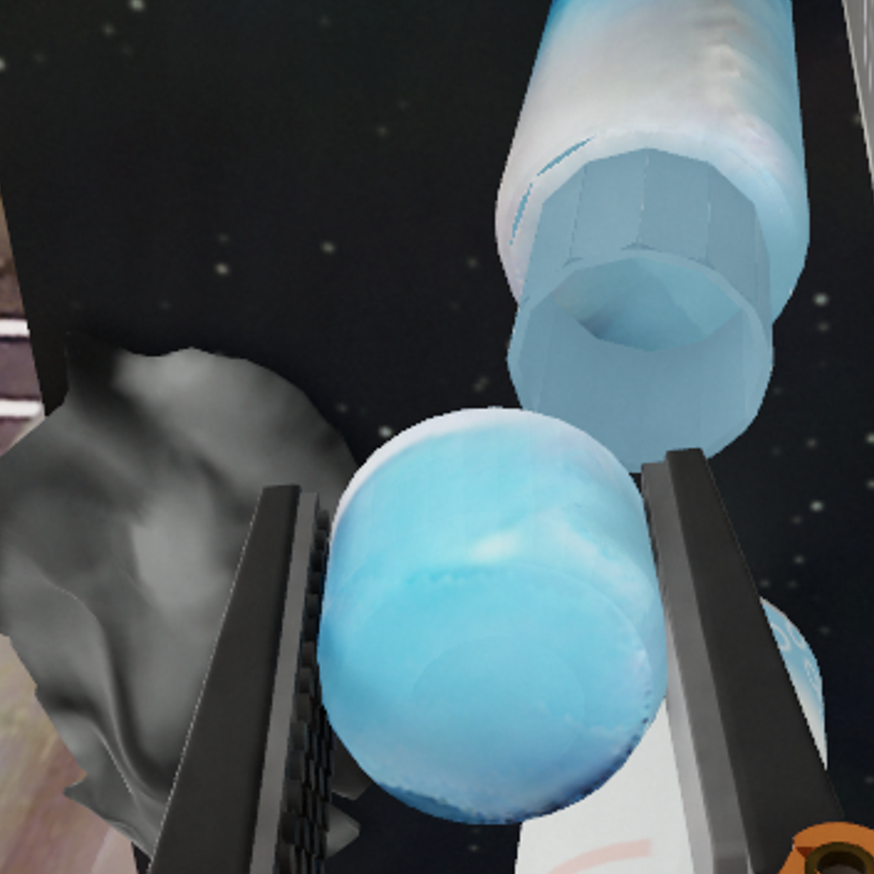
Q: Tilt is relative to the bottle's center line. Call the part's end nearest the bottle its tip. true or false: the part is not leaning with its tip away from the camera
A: false
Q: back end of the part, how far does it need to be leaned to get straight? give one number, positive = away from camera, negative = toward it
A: +8°
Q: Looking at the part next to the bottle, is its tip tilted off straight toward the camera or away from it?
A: Its tip is tilted off away from the camera.
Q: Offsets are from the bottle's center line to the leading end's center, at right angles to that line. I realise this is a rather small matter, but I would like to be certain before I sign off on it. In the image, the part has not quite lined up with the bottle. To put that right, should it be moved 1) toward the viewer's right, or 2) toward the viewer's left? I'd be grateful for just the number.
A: 1
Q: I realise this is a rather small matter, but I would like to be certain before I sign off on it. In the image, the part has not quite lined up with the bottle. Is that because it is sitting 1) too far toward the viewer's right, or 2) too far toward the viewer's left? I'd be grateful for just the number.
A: 2
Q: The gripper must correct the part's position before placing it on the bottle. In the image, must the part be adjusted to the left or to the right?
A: To the right
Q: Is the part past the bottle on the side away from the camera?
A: Yes
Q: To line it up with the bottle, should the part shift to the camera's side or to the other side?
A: the camera's side
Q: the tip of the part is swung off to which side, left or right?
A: left
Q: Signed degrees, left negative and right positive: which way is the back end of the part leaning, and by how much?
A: +7°
